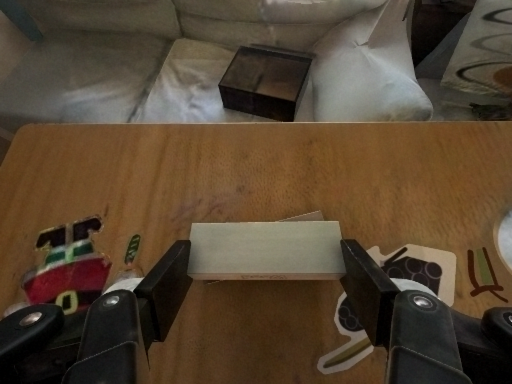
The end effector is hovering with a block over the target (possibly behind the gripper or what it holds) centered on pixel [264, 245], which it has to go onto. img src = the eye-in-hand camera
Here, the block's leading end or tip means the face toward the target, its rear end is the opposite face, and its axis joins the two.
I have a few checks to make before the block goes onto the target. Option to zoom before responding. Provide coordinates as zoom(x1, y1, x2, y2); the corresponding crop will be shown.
zoom(150, 114, 420, 384)
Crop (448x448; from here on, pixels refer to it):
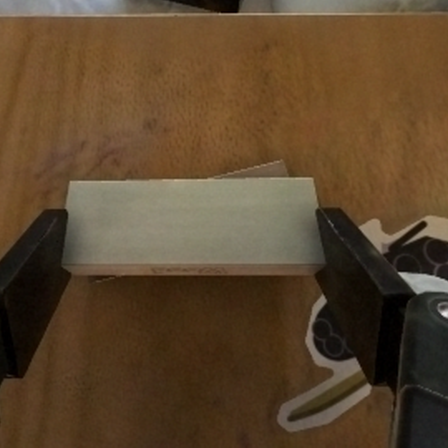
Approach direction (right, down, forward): [0.05, 0.34, 0.94]
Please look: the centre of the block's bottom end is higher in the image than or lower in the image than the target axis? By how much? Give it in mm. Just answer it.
5 mm lower
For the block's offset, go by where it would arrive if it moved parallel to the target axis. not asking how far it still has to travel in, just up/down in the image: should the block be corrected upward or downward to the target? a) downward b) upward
b
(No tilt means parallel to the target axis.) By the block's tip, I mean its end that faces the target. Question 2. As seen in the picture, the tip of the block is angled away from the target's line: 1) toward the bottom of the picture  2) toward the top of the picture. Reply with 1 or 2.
1
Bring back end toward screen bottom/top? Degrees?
Toward screen bottom, 11.6°
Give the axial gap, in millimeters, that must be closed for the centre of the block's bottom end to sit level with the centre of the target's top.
Can't tell exactly when looking along the axis: probably 3 to 17 mm. A side view would help.
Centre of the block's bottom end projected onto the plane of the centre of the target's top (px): (190,234)
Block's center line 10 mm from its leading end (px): (189,224)
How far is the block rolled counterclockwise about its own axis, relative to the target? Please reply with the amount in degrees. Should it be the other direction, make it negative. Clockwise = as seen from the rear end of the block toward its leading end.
-13.6
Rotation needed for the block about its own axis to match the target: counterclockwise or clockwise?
Counterclockwise
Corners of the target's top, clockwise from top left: (77,210), (283,158), (308,227), (87,284)
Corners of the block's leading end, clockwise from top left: (82,197), (302,194), (316,275), (70,275)
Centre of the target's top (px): (190,218)
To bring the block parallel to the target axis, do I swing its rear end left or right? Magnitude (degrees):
1.0° right
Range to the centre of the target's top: 12.9 cm
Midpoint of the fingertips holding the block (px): (189,224)
